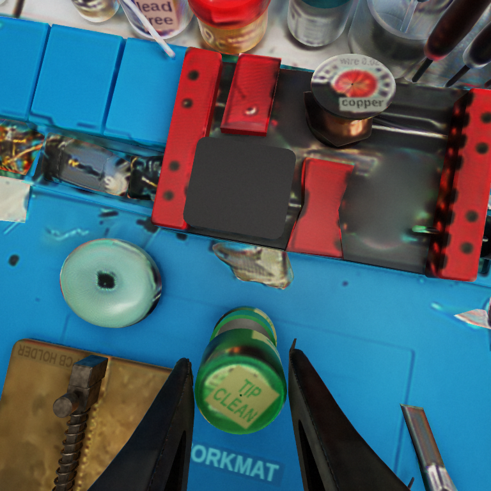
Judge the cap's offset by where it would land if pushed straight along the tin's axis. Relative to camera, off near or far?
Far

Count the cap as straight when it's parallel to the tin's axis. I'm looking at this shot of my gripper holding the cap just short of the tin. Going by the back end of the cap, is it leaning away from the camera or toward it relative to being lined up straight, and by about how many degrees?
Away from the camera, 10°

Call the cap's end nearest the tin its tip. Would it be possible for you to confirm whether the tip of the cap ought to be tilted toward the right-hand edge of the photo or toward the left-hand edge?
It ought to be tilted toward the right-hand edge.
